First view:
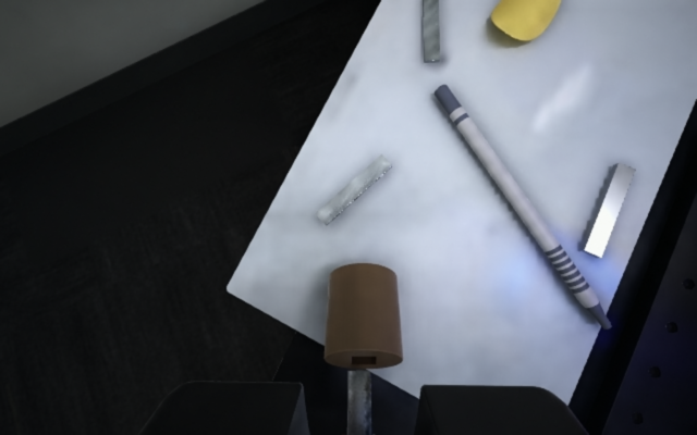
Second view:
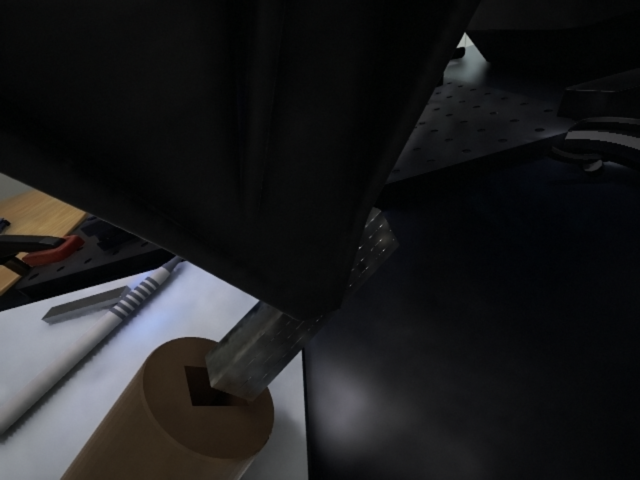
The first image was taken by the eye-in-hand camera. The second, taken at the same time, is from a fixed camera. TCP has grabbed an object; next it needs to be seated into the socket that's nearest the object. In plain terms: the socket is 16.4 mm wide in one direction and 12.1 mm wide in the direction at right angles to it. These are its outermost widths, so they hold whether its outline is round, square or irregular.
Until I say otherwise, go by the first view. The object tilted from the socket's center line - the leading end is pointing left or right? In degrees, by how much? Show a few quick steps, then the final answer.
Leading end at (358, 370)
20 mm back along its center line: (358, 420)
If it were straight, that would be at (358, 421)
The difference has a component of 0.0 px left
At about 2.31 px/mm, that's 0.0 / 2.31 = 0.0 mm
Its tail end leans asin(0.0 / 20) = 0° that way
So: 0°
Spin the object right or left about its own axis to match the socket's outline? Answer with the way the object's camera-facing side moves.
Left
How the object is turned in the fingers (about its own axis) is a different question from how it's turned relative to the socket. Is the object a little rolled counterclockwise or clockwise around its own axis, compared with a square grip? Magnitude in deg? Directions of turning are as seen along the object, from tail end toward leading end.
Clockwise, 2°
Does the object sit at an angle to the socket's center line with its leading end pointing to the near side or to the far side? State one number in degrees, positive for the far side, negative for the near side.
-11
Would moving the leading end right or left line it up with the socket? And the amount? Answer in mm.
Right, 2.2 mm
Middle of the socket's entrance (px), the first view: (363, 360)
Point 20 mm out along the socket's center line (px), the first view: (363, 409)
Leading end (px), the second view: (228, 379)
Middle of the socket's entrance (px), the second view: (216, 386)
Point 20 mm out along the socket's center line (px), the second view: (260, 325)
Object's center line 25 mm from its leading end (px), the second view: (296, 308)
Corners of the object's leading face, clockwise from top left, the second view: (203, 357), (242, 372), (252, 402), (209, 389)
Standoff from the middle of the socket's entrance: 4.3 mm
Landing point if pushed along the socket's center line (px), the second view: (218, 393)
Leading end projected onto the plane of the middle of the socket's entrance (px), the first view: (358, 360)
